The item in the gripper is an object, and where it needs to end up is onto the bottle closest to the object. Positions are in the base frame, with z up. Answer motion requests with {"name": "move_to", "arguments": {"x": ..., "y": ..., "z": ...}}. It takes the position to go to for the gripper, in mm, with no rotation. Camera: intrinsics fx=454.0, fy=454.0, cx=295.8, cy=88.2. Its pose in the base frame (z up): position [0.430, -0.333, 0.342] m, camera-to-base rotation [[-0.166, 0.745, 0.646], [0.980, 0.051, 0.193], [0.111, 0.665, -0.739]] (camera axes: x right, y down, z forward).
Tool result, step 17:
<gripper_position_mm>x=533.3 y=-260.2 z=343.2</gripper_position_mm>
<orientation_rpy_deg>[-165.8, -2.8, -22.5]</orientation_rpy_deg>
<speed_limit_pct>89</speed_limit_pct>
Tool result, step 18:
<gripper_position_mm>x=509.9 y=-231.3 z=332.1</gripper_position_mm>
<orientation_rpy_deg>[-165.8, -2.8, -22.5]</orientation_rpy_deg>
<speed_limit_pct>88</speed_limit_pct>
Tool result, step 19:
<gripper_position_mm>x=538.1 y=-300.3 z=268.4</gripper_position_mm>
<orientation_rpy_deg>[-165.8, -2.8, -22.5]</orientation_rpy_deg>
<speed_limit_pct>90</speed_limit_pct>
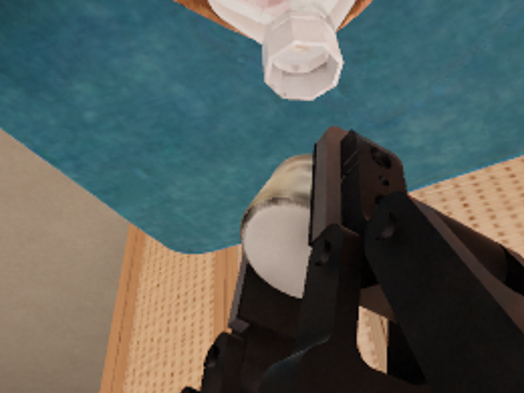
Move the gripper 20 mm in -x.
{"name": "move_to", "arguments": {"x": 518.1, "y": -300.3, "z": 268.4}}
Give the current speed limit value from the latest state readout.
90%
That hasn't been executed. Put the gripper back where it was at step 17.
{"name": "move_to", "arguments": {"x": 533.3, "y": -260.2, "z": 343.2}}
